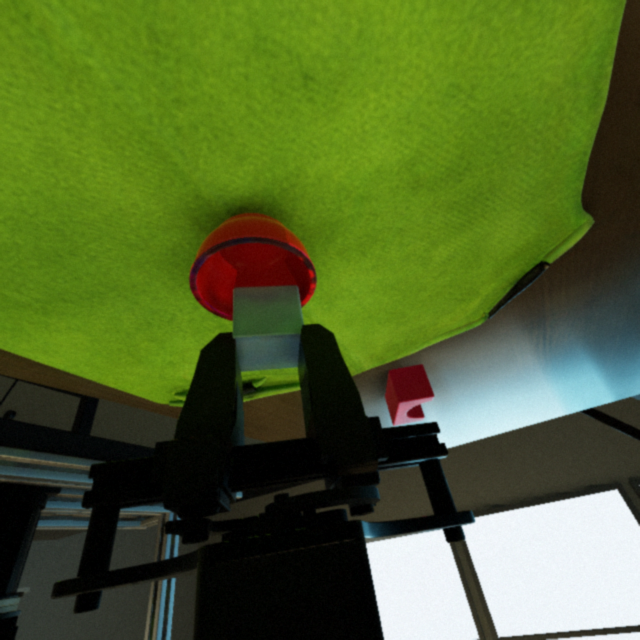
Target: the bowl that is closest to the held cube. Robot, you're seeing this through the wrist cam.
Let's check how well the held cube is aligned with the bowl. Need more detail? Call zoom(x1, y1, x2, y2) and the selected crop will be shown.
zoom(150, 210, 390, 450)
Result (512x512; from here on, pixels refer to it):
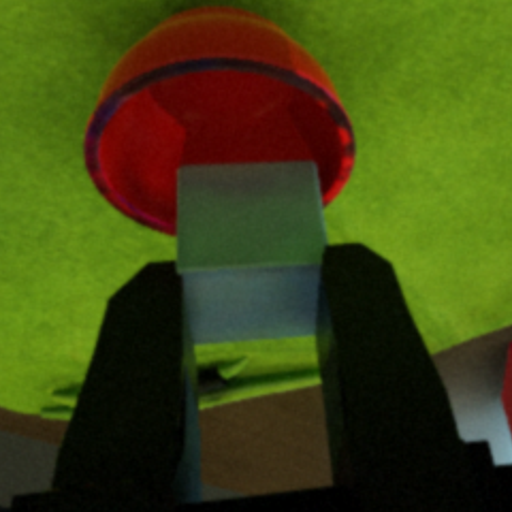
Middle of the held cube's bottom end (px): (249, 203)
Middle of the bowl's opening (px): (225, 164)
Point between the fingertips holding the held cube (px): (254, 281)
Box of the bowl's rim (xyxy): [99, 72, 342, 235]
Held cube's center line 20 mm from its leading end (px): (255, 290)
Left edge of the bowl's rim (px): (100, 169)
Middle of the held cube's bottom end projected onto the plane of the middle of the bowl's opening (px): (248, 198)
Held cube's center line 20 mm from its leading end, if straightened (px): (255, 292)

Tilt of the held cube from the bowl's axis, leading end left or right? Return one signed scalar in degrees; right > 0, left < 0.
0

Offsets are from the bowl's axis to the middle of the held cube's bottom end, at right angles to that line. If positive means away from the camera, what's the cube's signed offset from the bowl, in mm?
+9.9 mm

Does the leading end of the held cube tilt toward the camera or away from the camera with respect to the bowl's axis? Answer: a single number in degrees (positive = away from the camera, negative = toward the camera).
2

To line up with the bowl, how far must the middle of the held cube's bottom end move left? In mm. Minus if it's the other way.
3.9

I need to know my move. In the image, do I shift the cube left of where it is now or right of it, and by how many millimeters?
Left of it, 3.9 mm

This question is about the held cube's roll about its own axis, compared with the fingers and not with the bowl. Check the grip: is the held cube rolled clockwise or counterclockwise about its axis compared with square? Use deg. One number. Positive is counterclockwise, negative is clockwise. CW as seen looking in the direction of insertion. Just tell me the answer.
-1

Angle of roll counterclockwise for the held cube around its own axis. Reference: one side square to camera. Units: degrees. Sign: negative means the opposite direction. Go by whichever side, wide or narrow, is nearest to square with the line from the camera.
-1
